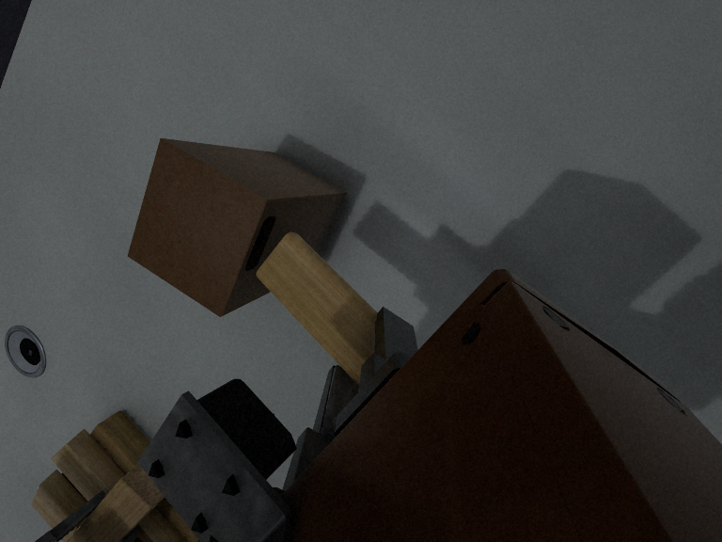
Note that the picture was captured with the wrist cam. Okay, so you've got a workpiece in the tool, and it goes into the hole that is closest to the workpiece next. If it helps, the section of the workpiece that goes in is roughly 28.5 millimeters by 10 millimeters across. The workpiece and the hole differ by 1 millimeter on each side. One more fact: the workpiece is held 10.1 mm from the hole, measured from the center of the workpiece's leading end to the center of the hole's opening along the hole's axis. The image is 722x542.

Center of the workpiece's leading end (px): [275, 253]
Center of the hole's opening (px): [260, 243]
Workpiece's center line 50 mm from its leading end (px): [346, 326]
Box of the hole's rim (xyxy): [245, 216, 275, 270]
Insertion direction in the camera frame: [-0.85, -0.50, 0.17]
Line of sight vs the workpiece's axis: 65°
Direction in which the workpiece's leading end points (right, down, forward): [-0.70, -0.67, 0.26]
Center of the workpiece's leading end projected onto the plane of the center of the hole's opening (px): [258, 243]
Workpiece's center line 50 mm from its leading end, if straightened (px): [363, 307]

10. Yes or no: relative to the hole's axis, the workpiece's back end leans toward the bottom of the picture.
Yes

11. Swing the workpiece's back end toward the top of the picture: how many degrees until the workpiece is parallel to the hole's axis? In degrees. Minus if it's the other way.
13

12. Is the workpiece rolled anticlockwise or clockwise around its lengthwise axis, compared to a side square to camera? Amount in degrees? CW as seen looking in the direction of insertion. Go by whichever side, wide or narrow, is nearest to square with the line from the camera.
Anticlockwise, 19°

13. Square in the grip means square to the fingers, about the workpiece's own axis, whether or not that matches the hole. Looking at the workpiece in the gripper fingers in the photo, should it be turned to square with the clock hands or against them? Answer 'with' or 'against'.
against

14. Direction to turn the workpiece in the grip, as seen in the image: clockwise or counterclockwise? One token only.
counterclockwise

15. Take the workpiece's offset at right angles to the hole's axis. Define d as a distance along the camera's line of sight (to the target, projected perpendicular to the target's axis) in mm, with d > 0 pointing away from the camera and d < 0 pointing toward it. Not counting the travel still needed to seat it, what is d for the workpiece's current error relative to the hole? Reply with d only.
-2.8

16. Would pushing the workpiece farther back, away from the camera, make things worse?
No

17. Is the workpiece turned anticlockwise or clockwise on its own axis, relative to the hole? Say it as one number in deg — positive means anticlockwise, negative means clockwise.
-10

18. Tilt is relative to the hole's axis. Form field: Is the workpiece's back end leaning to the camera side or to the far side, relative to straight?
The back end leans 5° to the camera side.

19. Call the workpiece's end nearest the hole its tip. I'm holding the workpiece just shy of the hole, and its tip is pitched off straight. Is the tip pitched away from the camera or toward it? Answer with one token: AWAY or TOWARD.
AWAY
